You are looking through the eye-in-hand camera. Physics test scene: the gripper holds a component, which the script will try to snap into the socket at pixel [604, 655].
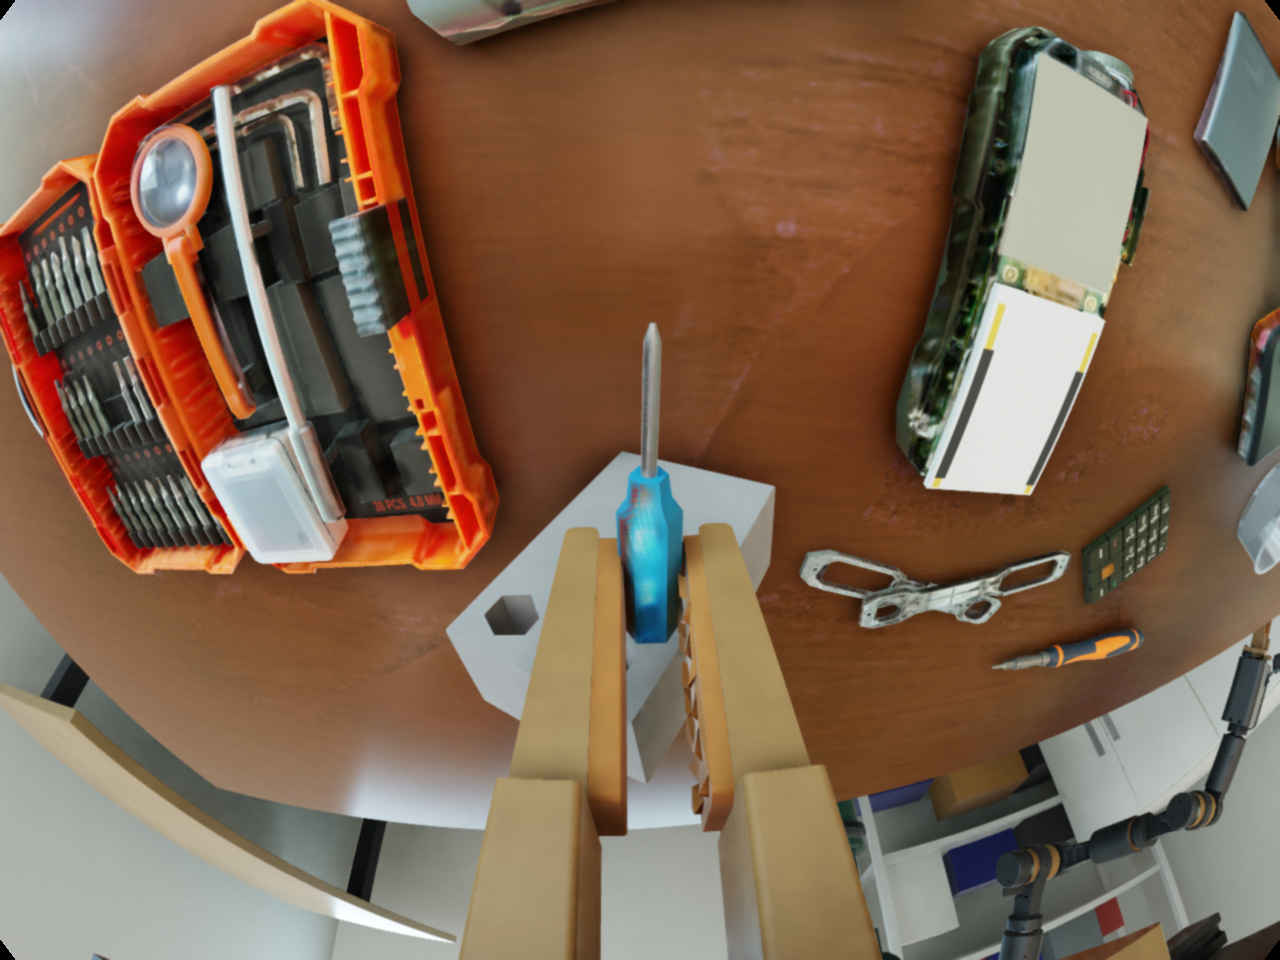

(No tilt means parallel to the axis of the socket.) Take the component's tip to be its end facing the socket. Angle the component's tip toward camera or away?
away

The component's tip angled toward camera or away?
toward

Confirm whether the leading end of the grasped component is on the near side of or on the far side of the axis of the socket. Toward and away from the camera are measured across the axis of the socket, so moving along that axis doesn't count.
near side

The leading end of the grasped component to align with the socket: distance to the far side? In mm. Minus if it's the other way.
11.1

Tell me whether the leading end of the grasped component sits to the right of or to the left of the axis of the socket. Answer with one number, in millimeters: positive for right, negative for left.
7.9

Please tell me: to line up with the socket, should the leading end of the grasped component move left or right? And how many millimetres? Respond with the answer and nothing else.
7.9 mm left

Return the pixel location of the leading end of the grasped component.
x=651, y=629

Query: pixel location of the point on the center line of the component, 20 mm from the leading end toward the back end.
x=649, y=510

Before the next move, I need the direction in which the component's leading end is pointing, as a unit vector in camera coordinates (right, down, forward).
[0.02, 0.85, 0.52]

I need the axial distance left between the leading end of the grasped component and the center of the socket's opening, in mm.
18.4

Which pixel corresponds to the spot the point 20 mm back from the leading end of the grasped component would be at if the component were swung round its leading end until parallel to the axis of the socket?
x=635, y=518

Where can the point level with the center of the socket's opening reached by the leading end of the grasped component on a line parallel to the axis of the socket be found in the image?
x=660, y=697

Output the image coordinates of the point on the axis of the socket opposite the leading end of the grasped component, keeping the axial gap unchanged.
x=586, y=583
